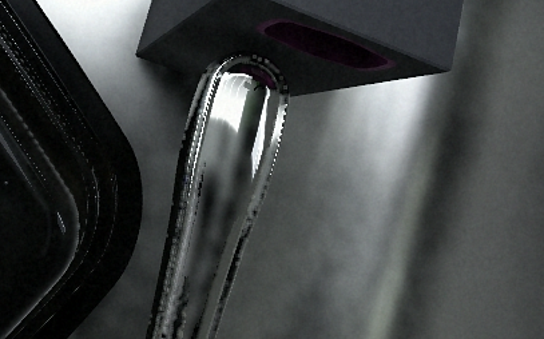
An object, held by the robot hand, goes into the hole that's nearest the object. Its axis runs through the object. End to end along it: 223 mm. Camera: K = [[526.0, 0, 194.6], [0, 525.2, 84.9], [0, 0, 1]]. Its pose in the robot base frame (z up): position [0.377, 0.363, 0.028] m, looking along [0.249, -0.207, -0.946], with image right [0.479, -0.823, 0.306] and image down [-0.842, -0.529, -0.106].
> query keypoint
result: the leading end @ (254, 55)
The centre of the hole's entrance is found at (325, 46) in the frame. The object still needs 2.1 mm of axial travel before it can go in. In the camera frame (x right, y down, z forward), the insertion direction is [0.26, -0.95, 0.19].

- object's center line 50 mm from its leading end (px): (192, 292)
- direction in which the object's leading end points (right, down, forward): [0.27, -0.93, 0.25]
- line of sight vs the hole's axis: 71.7 degrees
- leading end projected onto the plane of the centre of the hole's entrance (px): (257, 46)
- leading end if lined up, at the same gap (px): (323, 56)
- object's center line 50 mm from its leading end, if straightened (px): (194, 290)

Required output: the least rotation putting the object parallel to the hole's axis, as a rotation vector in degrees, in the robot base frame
[1, -3, 2]

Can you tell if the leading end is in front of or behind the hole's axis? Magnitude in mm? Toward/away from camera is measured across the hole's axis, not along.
behind, 9.7 mm

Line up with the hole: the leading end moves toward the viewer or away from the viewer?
toward

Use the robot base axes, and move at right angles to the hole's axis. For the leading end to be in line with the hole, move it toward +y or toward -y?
-y

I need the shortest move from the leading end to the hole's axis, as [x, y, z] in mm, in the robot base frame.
[2.1, -8.0, 14.4]

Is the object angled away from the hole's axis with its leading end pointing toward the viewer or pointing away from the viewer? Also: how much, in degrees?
away, 3.7 degrees

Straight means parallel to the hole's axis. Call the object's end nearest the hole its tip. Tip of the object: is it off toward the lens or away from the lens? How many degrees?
Away from the lens, 3.7°
